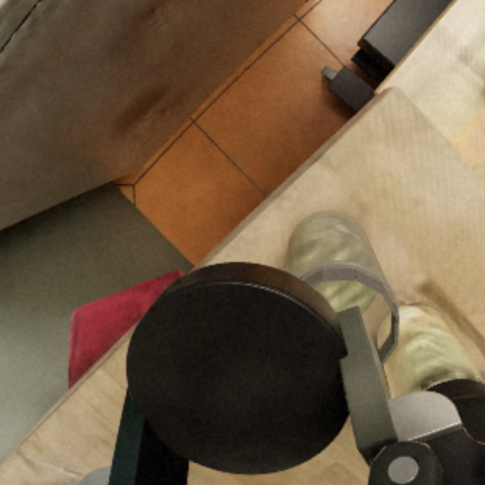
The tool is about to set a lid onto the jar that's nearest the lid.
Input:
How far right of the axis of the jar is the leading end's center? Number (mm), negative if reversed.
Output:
-26.9
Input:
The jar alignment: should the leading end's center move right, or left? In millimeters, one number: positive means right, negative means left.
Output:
26.9
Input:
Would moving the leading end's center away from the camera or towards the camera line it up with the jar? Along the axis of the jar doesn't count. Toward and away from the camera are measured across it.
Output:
away
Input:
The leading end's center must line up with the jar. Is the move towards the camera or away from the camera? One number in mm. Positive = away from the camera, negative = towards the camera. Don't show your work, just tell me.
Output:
19.9
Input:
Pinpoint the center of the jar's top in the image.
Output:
(339, 333)
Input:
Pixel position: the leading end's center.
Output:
(244, 362)
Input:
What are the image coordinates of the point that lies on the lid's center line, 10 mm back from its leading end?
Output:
(237, 384)
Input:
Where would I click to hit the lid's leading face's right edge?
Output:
(351, 367)
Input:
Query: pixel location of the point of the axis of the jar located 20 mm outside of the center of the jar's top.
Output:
(343, 361)
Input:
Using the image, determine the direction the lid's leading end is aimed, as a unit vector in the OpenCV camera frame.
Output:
[0.04, -0.20, 0.98]
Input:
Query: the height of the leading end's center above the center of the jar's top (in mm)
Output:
56.5
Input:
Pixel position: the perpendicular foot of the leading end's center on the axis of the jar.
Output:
(351, 431)
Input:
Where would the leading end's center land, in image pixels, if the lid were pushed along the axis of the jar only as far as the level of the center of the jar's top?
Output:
(265, 279)
